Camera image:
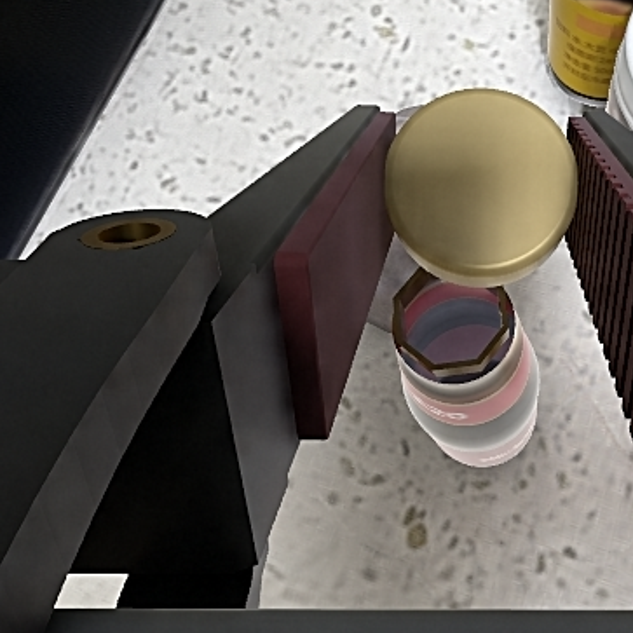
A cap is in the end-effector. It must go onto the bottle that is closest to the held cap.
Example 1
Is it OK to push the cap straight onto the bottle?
Not yet. Swing the cap's top 10° away from the camera, pivoting on its bottom. Move the cap 10.7 mm left and 9.8 mm toward the camera. Then guide it straight on.
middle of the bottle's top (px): [450, 312]
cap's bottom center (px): [480, 199]
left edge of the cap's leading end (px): [391, 215]
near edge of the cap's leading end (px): [498, 286]
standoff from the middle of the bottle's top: 35.0 mm
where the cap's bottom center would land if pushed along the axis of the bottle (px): [487, 265]
